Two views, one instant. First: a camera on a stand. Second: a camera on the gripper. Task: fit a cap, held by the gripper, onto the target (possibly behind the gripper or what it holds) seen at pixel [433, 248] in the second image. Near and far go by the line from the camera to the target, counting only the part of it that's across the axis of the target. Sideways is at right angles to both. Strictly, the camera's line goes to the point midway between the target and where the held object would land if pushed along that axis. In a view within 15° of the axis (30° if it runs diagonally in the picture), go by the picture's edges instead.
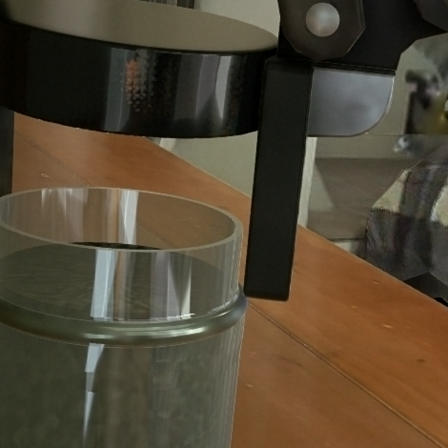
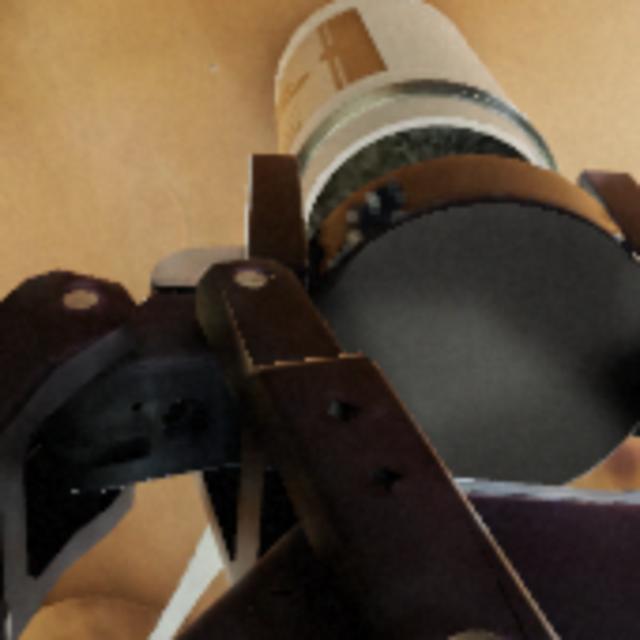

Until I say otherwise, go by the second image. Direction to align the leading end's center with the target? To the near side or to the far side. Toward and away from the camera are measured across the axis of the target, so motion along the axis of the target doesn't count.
near side
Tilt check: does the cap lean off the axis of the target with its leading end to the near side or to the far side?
near side
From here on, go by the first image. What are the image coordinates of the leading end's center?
[130, 99]
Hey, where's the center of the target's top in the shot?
[118, 216]
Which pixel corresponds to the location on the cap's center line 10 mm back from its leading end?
[135, 35]
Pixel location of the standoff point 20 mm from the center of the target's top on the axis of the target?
[127, 91]
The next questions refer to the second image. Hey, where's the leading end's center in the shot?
[458, 311]
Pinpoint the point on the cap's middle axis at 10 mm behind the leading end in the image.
[474, 354]
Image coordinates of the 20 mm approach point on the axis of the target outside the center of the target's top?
[456, 311]
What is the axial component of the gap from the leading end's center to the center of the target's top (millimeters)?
18.9
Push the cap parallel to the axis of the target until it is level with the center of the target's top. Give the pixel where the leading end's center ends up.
[437, 251]
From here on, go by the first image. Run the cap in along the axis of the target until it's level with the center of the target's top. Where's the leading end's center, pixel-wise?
[122, 217]
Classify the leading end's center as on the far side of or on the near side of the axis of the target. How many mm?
0.6 mm to the near side
